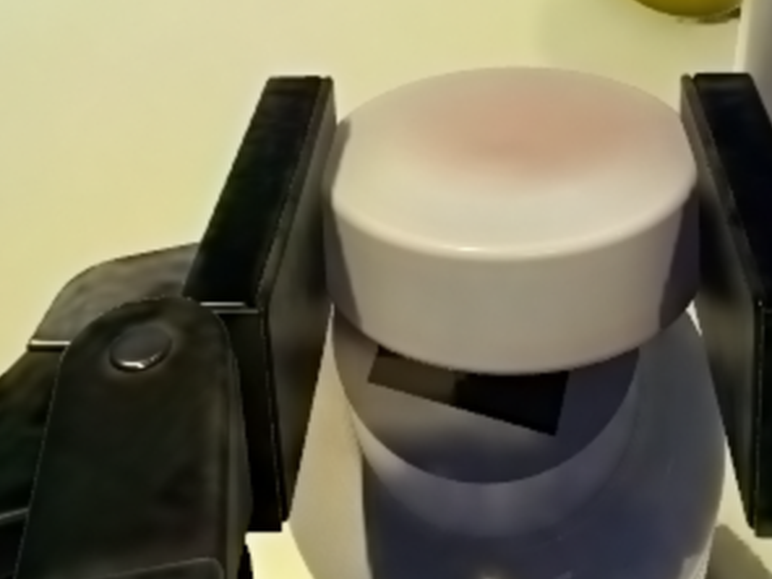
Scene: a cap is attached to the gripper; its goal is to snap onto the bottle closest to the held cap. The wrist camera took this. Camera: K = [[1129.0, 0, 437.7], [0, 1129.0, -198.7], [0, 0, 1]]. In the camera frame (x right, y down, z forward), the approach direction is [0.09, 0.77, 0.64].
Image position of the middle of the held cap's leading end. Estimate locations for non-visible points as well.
x=512, y=250

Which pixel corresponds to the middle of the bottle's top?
x=484, y=313

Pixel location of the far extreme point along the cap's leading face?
x=495, y=158

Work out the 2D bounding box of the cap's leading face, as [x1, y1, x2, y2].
[323, 157, 706, 379]

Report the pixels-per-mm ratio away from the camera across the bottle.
8.8

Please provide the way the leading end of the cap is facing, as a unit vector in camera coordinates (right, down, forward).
[0.06, 0.98, 0.18]

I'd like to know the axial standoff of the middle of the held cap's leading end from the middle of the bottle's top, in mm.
13

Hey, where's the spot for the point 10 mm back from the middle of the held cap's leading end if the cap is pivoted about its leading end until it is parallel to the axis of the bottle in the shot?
x=507, y=198

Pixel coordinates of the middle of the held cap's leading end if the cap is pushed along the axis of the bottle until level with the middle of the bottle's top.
x=517, y=309

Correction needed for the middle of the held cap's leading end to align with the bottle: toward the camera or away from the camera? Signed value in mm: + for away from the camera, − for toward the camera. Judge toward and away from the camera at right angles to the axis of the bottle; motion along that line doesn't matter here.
0

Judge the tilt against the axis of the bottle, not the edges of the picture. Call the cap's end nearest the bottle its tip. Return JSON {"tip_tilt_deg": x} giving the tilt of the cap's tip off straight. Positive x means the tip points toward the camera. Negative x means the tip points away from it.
{"tip_tilt_deg": 29}

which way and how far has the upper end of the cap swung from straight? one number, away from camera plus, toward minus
+29°

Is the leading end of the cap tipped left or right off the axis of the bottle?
Left

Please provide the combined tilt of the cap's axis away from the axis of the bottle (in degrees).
29
